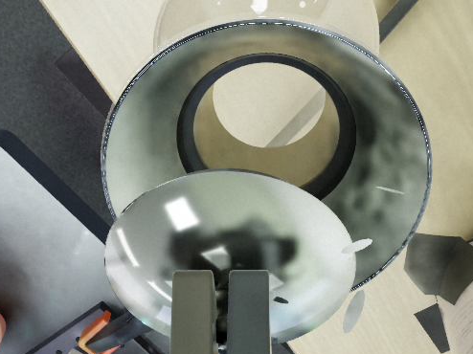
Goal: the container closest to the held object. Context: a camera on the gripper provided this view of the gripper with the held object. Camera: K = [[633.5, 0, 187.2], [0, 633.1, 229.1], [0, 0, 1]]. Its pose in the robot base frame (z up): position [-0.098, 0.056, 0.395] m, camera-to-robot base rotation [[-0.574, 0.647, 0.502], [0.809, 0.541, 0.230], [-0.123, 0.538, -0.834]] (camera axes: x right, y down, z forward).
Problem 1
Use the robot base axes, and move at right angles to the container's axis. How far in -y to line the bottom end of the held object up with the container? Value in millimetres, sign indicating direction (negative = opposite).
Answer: -4.6
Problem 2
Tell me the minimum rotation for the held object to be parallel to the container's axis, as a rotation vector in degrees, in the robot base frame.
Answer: [7, -6, 0]
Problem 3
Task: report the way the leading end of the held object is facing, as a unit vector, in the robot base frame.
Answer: [-0.11, -0.12, -0.99]
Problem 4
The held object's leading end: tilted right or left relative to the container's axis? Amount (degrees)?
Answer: 2 deg left
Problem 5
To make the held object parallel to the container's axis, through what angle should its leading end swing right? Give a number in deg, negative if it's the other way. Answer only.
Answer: +2
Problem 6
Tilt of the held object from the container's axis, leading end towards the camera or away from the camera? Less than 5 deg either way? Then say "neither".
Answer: towards
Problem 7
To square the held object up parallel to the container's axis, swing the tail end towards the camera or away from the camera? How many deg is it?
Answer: 9 deg towards
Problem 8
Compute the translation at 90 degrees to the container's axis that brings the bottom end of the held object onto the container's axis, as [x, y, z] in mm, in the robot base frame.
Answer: [-2.9, 4.6, 0.0]
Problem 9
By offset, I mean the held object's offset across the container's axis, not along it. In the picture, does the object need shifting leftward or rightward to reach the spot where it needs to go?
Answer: It needs shifting rightward.
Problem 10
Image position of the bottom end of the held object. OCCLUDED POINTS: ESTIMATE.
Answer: (229,248)
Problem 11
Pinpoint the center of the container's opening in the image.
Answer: (258,184)
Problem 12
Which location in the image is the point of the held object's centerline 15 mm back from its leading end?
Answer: (226,301)
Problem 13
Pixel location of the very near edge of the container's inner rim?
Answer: (274,25)
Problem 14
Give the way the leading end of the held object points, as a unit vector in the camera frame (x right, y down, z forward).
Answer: [0.08, -0.67, 0.74]
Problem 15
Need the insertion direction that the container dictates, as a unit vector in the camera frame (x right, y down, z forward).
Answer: [0.12, -0.54, 0.83]
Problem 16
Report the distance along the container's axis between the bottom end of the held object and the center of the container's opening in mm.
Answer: 29.6 mm
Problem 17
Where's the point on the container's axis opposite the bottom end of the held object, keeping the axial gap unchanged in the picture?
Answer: (254,251)
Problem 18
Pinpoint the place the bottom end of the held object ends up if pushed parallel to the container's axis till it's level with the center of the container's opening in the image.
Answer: (237,182)
